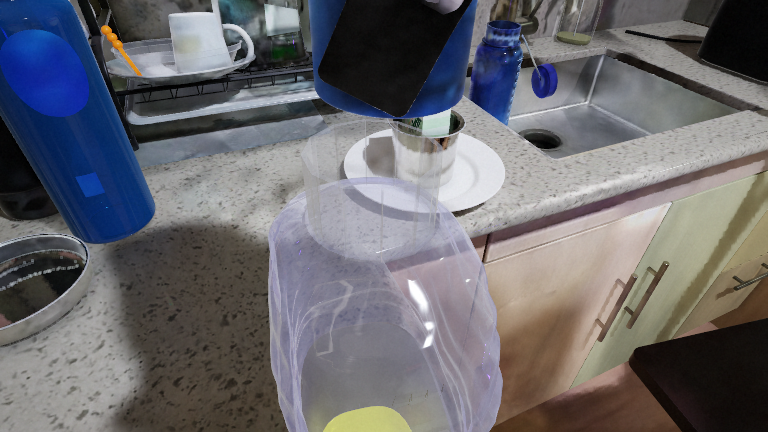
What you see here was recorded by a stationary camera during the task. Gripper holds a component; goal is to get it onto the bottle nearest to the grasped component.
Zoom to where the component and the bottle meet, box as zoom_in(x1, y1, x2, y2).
zoom_in(270, 10, 510, 250)
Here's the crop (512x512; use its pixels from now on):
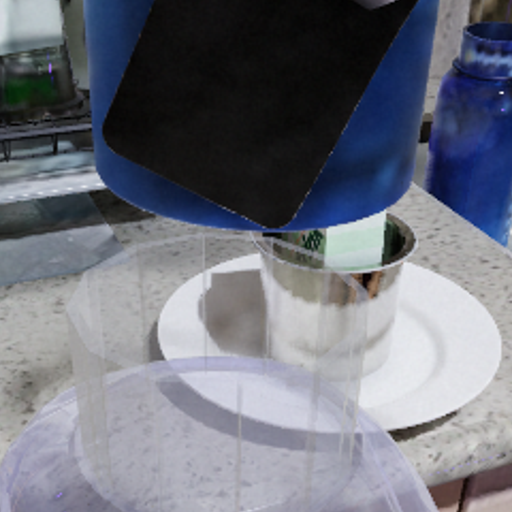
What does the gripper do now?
Shift the component 4.0 mm left and 21.7 mm towards the camera. Then guide it straight on.
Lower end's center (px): [254, 171]
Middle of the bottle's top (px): [220, 299]
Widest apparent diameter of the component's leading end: 314 px
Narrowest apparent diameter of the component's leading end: 117 px
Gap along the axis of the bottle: 7.0 mm
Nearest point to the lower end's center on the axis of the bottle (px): [220, 245]
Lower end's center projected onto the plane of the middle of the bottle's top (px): [252, 220]
